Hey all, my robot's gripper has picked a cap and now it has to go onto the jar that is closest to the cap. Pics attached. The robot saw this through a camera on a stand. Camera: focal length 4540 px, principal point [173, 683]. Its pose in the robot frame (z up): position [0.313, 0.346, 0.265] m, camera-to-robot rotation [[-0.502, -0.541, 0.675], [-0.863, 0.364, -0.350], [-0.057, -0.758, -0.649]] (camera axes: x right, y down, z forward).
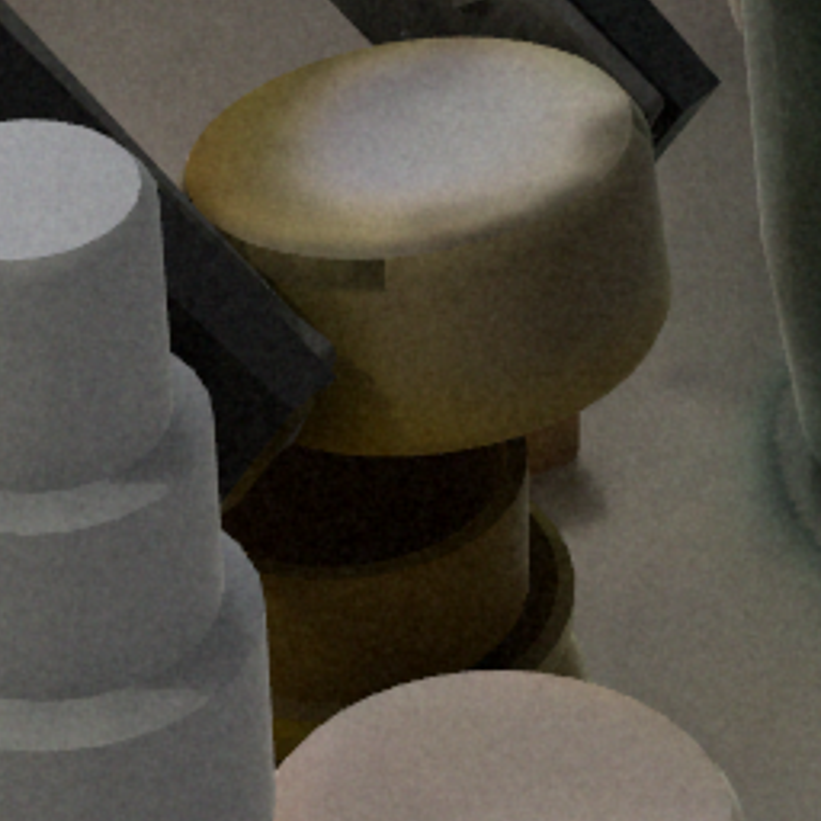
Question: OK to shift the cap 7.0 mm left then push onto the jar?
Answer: No. Tilt the cap's upper end 6.0 degrees right and 5.7 degrees closer to the camera, pivoting on its bottom. Then make that move, and push it straight on.
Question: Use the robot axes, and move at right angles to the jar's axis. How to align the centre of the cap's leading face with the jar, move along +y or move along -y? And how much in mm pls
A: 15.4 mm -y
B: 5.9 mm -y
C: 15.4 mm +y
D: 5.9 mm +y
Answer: D
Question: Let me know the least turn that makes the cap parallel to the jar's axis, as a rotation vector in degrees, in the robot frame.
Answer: [2, -8, 0]
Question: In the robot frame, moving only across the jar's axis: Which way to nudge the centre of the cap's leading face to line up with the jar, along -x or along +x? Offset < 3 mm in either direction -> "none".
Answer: +x
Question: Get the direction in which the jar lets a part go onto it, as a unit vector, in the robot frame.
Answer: [0.00, 0.00, -1.00]
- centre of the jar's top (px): [335, 458]
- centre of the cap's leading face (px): [435, 332]
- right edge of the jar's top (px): [529, 451]
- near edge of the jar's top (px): [337, 581]
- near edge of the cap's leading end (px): [439, 460]
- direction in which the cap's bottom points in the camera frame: [0.16, 0.81, 0.56]
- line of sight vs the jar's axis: 52.2 degrees
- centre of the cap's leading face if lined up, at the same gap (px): [330, 334]
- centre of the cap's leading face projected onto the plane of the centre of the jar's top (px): [438, 457]
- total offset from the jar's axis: 7.0 mm
